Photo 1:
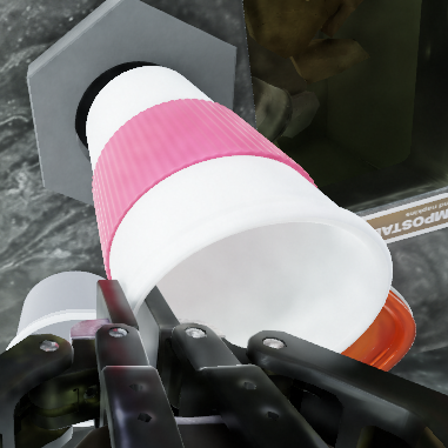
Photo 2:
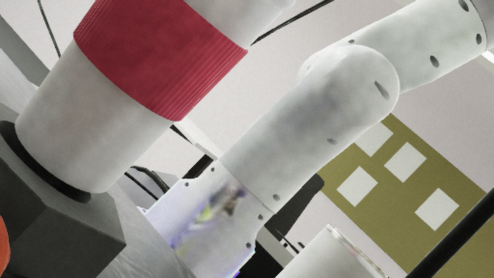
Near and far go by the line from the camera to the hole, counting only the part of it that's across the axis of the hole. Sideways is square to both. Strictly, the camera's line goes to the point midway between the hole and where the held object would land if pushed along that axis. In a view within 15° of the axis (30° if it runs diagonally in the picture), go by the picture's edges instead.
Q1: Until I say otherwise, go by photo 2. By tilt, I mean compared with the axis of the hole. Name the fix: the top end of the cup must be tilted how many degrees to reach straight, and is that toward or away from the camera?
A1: 8.1 degrees away from the camera

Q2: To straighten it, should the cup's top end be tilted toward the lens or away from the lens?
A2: Away from the lens, 8.1 degrees.

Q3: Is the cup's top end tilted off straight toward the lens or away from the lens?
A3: Toward the lens, 8.1 degrees.

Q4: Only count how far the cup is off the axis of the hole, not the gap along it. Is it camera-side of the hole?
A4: Yes.

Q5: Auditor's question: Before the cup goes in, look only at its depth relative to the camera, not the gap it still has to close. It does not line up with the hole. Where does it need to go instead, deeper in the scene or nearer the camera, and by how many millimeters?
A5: Deeper in the scene, 1.3 mm

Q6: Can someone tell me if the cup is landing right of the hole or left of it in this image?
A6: It's landing right of it.

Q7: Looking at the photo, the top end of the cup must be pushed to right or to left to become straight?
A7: right

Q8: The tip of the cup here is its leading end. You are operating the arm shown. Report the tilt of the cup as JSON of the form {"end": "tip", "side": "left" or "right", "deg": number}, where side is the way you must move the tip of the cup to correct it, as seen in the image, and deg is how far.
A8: {"end": "tip", "side": "left", "deg": 3.8}
